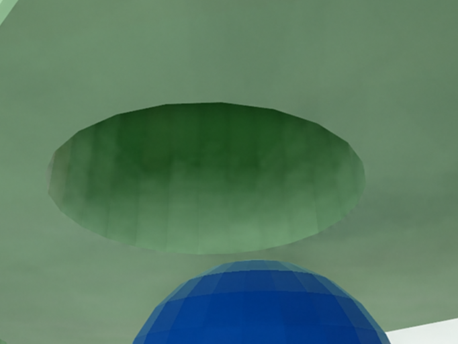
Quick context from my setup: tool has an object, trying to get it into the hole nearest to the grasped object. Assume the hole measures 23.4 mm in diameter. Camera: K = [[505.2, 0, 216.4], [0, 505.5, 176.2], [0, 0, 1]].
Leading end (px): (255, 264)
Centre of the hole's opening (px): (206, 198)
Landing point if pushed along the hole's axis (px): (253, 228)
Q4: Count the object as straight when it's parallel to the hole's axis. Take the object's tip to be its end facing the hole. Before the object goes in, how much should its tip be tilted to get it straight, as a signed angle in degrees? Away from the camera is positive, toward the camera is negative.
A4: +5°
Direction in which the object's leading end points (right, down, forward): [-0.01, -0.91, 0.41]
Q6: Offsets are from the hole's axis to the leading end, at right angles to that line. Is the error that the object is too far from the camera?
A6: Yes
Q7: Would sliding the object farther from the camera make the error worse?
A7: Yes
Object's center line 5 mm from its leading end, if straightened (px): (257, 326)
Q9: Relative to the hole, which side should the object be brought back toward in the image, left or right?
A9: Left
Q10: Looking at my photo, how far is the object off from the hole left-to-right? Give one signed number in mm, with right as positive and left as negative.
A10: +3.7 mm
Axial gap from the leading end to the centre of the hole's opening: 3.2 mm
